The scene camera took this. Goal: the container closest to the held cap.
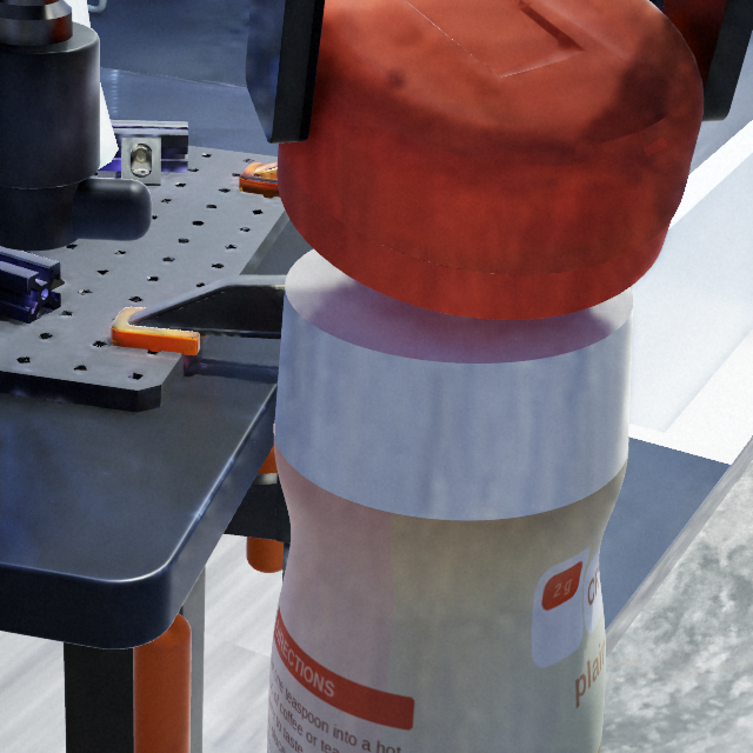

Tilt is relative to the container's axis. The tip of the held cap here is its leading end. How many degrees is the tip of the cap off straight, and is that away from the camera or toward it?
16°, away from the camera

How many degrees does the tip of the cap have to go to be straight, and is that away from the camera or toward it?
16°, toward the camera

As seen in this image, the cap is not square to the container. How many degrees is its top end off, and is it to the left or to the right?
6 degrees, to the right

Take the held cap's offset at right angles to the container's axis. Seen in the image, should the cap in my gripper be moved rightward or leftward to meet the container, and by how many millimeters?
Leftward, 1 mm

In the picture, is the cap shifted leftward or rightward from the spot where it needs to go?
It's shifted rightward.
